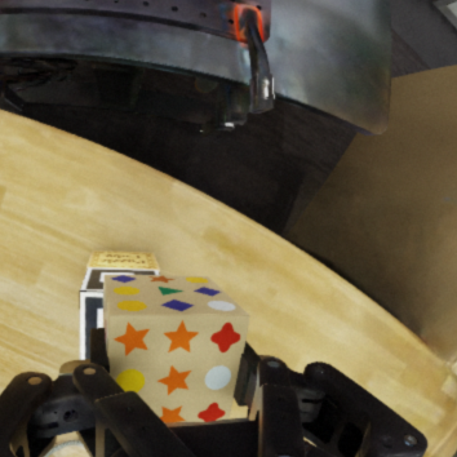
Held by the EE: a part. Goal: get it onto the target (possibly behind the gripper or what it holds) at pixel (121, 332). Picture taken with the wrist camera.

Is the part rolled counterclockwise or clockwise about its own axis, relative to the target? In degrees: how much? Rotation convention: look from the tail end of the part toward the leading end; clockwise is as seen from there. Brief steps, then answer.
Across its leading end, its midline runs from (102, 324) to (203, 325)
Matched to the target, that would run from (102, 324) to (203, 325)
So it's rolled about 0°
Final answer: 0°
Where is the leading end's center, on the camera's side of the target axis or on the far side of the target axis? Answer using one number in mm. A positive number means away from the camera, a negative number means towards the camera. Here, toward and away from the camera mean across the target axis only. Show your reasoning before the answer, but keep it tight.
Leading end at (154, 325), target at (121, 332)
Gap along the axis ≈ 32.1 mm
Pushed straight on, it lands at (150, 303)
Its miss has a component of 25.8 px towards the camera
Scale that way ≈ 1.43 px/mm
Offset = 25.8 / 1.43 = 18.0 mm
Final answer: -18.0
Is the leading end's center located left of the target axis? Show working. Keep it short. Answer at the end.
Leading end at (154, 325), target at (121, 332)
Gap along the axis ≈ 32.1 mm
Pushed straight on, it lands at (150, 303)
Its miss has a component of 31.1 px right
Scale that way ≈ 1.55 px/mm
Offset = 31.1 / 1.55 = 20.1 mm
Final answer: No
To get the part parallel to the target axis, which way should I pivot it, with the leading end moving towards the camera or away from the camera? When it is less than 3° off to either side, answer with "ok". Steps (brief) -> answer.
If it were straight, the part would be seen about 25° from end-on
It's seen about 25° from end-on
Its tail end leans 25 - 25 = 0°
Final answer: ok
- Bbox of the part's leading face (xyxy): [102, 274, 209, 370]
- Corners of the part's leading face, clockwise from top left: (103, 274), (209, 276), (197, 369), (102, 370)
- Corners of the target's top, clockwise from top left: (78, 290), (167, 293), (160, 369), (79, 366)
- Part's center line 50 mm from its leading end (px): (172, 371)
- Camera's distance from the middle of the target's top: 23.2 cm
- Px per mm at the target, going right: 1.5
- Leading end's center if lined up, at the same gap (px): (121, 356)
